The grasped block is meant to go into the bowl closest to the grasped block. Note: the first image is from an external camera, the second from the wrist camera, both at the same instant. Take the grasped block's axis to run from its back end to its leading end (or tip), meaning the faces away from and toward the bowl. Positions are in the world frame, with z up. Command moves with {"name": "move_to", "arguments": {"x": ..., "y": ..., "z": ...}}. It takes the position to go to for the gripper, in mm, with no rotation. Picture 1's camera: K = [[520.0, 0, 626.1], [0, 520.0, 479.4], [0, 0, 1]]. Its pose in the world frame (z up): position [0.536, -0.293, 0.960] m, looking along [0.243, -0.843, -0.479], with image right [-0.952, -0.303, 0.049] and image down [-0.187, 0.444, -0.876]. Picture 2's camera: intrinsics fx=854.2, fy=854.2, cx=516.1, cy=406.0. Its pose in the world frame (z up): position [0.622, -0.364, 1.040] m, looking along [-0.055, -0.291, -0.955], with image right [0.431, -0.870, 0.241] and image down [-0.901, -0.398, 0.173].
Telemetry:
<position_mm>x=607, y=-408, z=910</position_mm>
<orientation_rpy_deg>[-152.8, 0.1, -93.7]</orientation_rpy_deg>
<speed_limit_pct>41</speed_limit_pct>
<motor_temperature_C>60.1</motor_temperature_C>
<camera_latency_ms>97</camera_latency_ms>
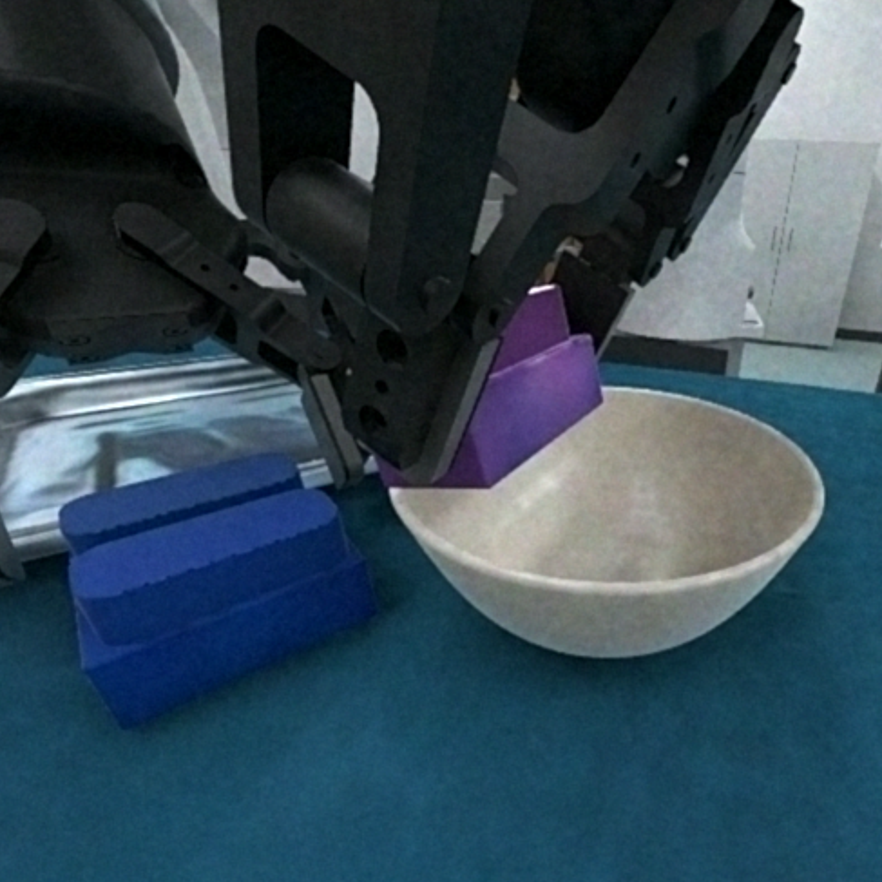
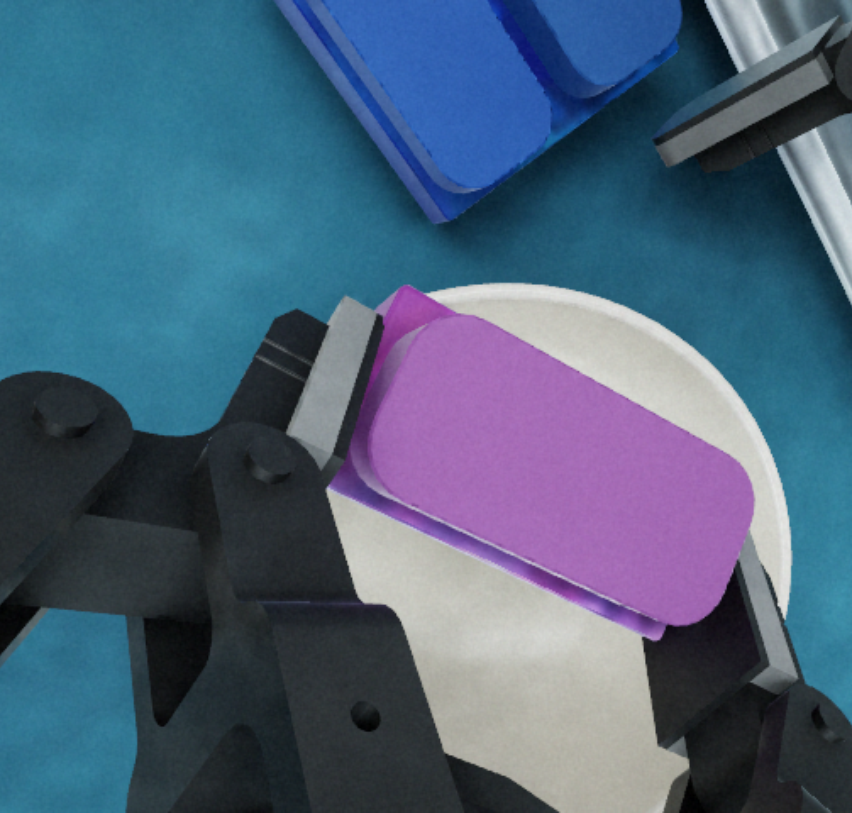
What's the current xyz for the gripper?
x=607, y=-408, z=910
